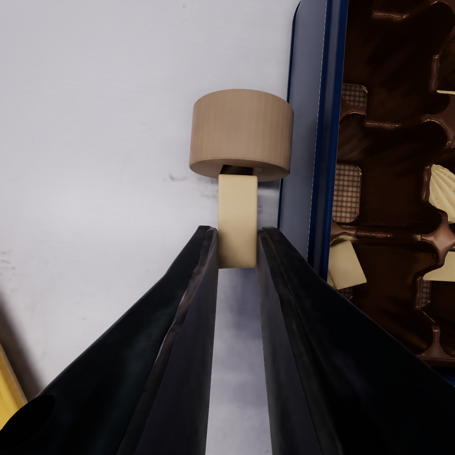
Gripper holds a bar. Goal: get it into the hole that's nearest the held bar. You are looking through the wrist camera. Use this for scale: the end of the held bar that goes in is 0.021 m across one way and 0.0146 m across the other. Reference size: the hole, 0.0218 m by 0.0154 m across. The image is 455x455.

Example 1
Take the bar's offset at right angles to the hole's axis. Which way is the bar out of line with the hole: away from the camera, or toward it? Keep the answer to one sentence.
It is out of line toward the camera.
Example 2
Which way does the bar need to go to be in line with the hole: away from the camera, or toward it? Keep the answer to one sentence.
It needs to go away from the camera.
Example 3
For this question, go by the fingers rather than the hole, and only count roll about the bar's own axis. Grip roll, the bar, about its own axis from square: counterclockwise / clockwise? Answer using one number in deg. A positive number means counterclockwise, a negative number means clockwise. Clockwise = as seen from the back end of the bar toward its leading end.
2.8
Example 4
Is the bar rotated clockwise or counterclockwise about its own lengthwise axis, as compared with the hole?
counterclockwise
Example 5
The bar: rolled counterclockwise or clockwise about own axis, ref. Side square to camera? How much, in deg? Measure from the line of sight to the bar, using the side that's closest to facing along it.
1.4 deg counterclockwise
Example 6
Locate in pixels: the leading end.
(238,177)
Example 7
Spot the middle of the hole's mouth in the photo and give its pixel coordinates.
(238,172)
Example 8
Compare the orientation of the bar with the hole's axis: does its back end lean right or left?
right
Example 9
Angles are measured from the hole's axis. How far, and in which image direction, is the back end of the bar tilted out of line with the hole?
3.9° to the right
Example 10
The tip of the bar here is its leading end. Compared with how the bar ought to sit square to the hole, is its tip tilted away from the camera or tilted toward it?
Toward it
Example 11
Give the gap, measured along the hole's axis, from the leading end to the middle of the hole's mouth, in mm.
3.0
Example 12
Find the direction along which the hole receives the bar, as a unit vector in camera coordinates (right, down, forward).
[0.07, -1.00, 0.01]
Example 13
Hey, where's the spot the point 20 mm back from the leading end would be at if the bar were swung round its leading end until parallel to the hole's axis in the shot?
(235,226)
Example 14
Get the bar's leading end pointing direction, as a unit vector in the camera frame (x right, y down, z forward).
[0.00, -1.00, -0.03]
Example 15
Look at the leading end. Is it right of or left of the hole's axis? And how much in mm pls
0.0 mm
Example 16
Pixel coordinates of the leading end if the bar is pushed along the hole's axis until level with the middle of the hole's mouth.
(239,170)
